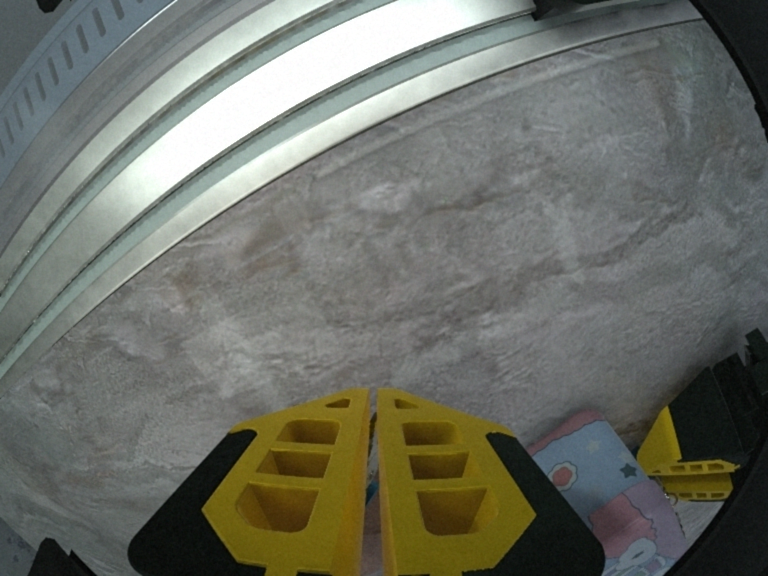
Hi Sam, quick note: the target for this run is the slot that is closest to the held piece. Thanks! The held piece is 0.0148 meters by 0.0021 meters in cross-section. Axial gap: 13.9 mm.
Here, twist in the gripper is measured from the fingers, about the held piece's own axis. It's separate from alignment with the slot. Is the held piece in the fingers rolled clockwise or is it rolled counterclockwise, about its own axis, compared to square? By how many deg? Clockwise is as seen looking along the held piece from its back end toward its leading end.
25° clockwise

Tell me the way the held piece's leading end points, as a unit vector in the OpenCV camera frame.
[-0.11, 0.92, 0.37]

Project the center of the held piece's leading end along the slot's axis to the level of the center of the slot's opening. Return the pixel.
[362, 506]

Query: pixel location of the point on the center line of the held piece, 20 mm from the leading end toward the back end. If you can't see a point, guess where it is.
[372, 442]

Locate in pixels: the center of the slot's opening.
[363, 500]

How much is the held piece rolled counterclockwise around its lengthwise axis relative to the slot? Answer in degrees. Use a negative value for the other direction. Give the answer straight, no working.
0

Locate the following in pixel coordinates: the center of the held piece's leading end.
[366, 483]

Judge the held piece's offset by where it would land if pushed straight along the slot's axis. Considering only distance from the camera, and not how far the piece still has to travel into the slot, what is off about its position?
It is too close to the camera

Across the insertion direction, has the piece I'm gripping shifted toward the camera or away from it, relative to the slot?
It has shifted toward the camera.

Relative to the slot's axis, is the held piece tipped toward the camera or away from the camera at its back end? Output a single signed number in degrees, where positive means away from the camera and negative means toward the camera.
-1
